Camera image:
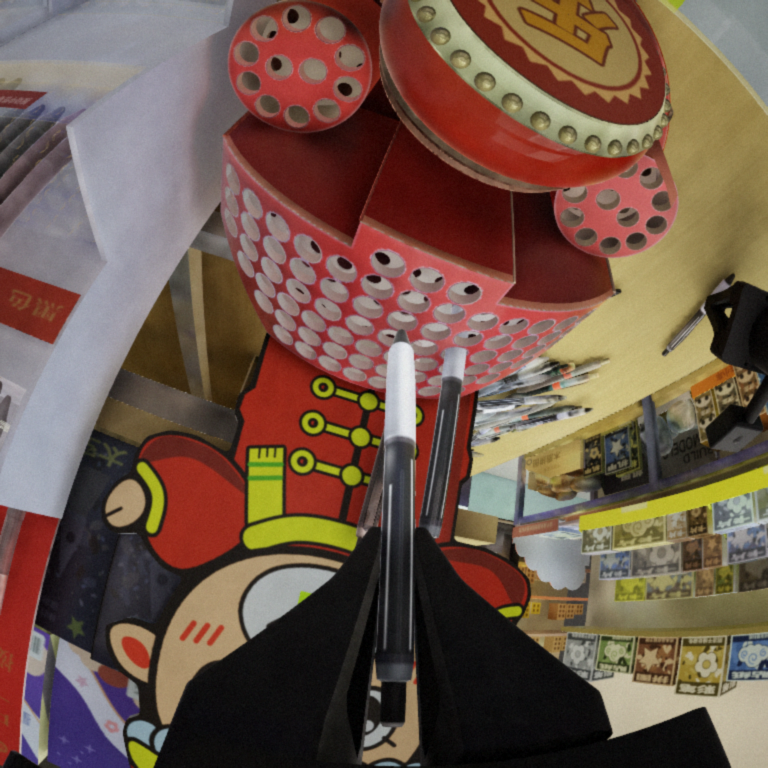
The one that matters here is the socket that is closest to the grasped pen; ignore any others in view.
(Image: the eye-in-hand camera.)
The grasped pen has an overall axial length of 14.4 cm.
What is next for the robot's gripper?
Swing the grasped pen's back end 7 degrees left and 14 degrees farther from the camera, pivoting on its leading end. Move the grasped pen 3.2 mm farther from the camera. Then push it straight in.
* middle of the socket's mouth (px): [401, 321]
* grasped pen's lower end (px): [401, 331]
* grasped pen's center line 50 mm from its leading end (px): [400, 426]
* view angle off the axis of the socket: 52 degrees
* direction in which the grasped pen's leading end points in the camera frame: [0.04, -0.74, 0.67]
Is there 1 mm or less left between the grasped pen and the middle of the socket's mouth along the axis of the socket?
no
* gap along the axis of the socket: 7.9 mm
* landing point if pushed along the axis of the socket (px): [404, 317]
